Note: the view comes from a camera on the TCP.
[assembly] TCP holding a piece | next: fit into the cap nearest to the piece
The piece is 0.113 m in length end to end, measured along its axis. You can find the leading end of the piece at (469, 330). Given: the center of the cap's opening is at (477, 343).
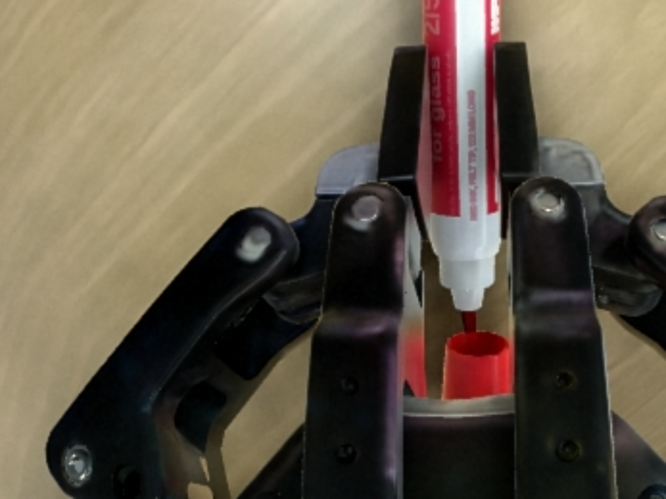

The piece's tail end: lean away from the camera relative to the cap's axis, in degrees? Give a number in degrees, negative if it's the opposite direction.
-1.1
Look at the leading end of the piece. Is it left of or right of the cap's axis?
Left
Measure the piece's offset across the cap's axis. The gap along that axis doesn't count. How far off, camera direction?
2.0 mm too far from the camera.
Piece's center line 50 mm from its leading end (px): (463, 126)
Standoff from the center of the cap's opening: 2.7 mm
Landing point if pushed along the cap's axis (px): (470, 340)
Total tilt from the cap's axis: 1.5°
